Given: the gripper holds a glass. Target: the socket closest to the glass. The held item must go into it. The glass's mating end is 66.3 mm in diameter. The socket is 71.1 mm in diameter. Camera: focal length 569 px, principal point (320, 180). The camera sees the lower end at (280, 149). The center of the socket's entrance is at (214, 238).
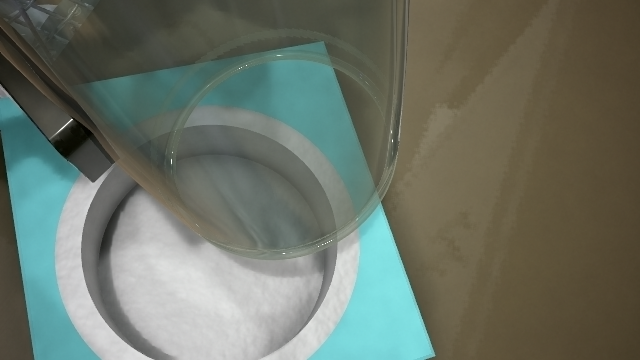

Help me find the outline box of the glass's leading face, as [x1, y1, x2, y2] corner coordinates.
[168, 54, 397, 261]
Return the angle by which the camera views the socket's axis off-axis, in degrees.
15°
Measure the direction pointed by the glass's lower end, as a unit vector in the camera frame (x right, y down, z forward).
[0.12, 0.42, 0.90]
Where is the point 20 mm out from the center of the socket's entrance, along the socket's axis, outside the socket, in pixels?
(212, 217)
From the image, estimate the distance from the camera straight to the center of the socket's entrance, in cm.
16.5 cm
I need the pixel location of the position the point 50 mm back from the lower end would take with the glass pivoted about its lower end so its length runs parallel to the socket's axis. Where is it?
(304, 46)
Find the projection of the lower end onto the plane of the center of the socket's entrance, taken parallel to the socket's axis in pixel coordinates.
(275, 169)
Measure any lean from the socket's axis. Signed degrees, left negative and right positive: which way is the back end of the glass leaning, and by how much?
-16°
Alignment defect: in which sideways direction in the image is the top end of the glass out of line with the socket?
Left
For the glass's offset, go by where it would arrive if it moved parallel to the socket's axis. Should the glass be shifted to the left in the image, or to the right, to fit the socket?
It should be shifted to the left.
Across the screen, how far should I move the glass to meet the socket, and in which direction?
15.4 mm to the left
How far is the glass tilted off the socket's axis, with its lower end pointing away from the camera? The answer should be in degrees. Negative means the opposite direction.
-3
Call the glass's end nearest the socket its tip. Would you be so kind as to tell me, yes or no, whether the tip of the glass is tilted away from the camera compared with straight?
No
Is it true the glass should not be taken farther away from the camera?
Yes
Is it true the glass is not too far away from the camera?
No
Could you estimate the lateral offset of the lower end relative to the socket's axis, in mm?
27.6 mm
